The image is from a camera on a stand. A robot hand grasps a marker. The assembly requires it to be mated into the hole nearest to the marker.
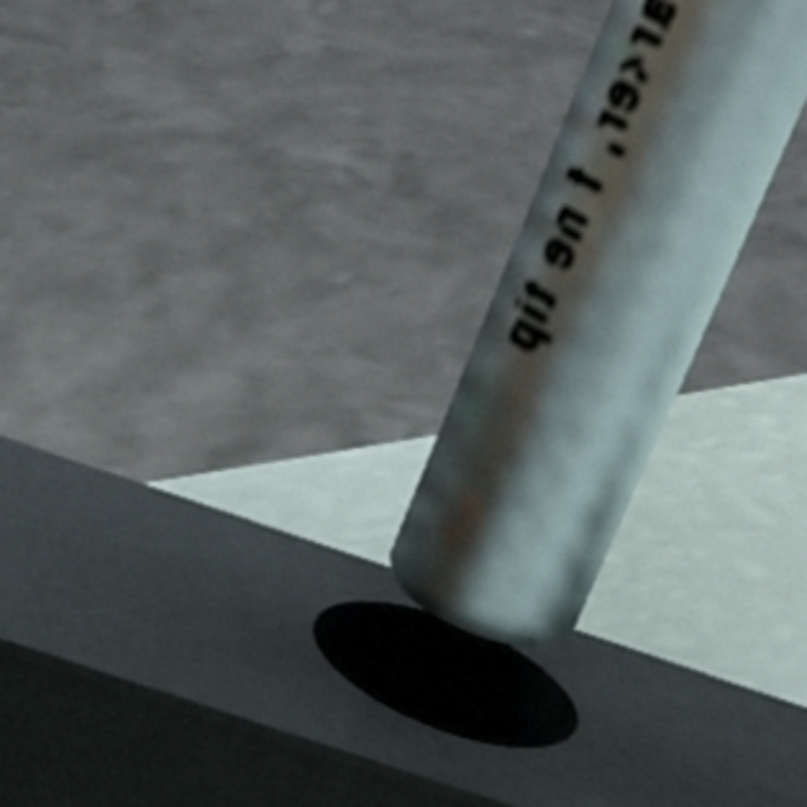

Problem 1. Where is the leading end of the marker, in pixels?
(475, 606)
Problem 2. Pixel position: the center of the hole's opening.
(446, 672)
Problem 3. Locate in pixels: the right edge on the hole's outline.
(577, 726)
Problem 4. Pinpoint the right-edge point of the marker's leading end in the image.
(567, 644)
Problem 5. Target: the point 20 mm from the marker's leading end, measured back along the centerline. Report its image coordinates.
(618, 262)
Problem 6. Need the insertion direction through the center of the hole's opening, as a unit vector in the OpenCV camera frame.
[-0.33, 0.83, 0.46]
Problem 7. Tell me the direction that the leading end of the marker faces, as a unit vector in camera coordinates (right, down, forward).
[-0.34, 0.84, 0.42]
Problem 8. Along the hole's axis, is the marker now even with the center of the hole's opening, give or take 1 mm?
no
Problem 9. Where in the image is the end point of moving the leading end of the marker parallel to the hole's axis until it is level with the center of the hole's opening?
(446, 677)
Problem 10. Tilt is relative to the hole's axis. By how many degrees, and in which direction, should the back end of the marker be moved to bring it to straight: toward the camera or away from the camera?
3°, toward the camera
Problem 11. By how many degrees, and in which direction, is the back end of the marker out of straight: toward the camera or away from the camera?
3°, away from the camera
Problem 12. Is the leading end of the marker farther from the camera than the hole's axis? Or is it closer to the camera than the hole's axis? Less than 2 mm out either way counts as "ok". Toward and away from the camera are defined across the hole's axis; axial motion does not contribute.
ok
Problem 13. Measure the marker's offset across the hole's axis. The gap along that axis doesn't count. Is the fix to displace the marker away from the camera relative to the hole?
Yes
